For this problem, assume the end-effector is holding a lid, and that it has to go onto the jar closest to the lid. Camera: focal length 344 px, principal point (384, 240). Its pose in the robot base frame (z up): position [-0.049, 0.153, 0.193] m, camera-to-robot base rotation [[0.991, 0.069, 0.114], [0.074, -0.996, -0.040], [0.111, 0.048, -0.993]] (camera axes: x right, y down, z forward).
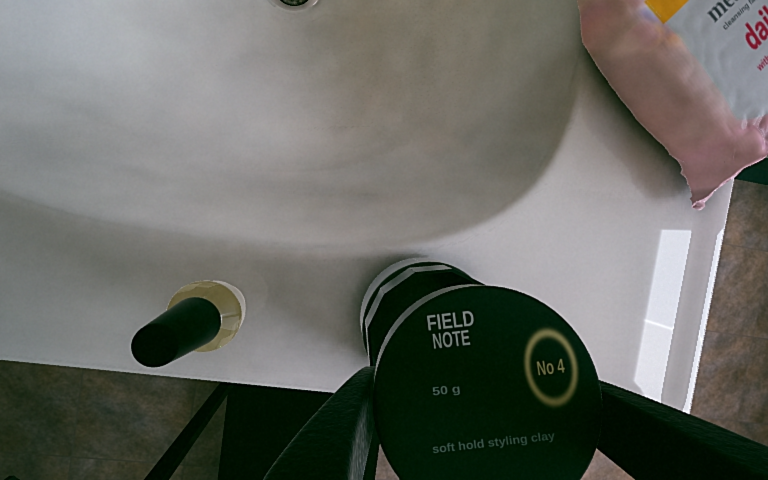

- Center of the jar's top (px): (438, 340)
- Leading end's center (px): (472, 383)
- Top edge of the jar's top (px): (439, 268)
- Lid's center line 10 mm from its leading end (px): (479, 392)
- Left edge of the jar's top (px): (366, 343)
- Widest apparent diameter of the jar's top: 144 px
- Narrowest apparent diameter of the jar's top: 136 px
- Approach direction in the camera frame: [-0.11, -0.05, 0.99]
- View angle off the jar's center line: 24 deg
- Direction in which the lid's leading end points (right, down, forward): [0.00, 0.11, 0.99]
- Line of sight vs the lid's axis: 21 deg
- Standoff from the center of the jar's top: 30 mm
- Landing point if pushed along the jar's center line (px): (448, 353)
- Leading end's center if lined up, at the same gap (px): (460, 367)
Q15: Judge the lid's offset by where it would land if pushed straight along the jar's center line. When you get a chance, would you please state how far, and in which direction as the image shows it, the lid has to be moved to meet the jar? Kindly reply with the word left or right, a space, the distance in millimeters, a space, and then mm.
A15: left 5 mm
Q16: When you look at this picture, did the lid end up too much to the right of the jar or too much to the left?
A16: right
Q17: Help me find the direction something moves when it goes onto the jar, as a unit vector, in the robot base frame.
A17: [0.00, 0.00, -1.00]
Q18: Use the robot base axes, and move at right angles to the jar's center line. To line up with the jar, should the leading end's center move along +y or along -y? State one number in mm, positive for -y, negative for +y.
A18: -6
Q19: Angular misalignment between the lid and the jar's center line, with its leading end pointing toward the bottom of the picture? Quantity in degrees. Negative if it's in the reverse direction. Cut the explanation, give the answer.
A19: +9
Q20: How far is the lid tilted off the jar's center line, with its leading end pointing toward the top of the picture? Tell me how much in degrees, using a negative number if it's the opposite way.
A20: -9
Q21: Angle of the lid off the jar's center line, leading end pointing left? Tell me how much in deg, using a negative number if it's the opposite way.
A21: -6
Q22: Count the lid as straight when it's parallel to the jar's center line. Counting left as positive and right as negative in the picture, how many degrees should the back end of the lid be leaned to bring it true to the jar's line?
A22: -6°
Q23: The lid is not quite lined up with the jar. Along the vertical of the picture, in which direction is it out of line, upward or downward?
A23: Downward
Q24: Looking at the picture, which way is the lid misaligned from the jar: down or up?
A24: Down
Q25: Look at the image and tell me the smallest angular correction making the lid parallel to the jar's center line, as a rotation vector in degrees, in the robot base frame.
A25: [8, 7, 0]
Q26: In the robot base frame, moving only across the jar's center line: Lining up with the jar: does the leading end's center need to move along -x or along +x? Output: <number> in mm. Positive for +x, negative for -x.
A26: -5
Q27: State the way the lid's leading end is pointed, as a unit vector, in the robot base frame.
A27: [0.12, -0.15, -0.98]
